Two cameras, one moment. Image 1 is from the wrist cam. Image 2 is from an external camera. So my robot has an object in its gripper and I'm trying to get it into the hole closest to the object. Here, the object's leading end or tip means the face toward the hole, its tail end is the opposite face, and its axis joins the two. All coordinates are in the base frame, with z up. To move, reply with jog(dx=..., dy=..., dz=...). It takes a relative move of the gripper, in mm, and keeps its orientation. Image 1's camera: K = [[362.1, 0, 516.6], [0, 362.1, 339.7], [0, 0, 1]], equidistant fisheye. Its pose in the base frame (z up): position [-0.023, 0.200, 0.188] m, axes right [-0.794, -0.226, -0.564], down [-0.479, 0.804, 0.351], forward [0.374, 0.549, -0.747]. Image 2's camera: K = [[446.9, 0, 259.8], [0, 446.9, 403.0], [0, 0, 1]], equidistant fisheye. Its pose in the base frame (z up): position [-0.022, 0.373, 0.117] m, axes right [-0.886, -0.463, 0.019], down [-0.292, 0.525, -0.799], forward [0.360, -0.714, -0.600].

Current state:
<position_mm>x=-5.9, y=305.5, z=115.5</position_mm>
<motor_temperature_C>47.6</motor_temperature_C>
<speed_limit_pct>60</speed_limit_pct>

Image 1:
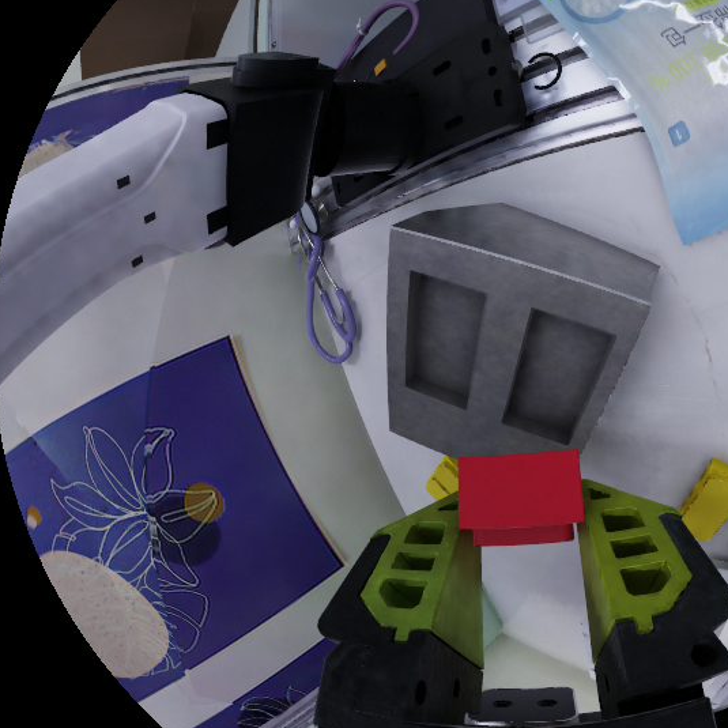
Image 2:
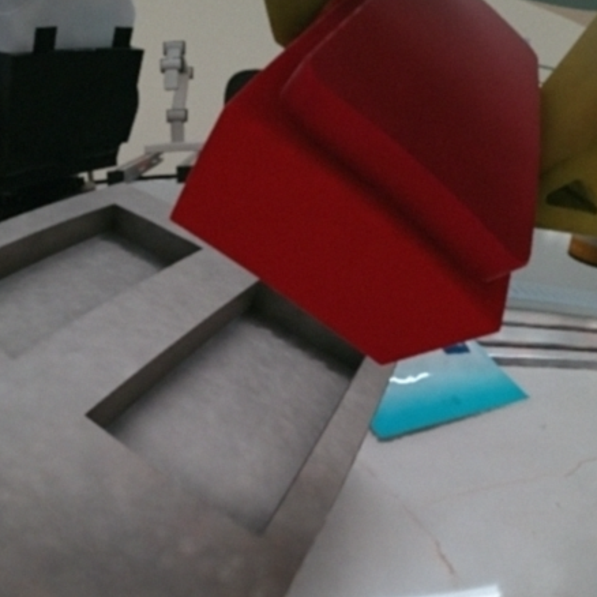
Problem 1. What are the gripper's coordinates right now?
x=-5.9, y=305.5, z=115.5
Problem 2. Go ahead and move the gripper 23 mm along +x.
jog(dx=23.0, dy=0.0, dz=0.0)
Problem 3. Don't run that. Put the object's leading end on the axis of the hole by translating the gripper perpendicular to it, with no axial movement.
jog(dx=0.2, dy=0.0, dz=0.1)
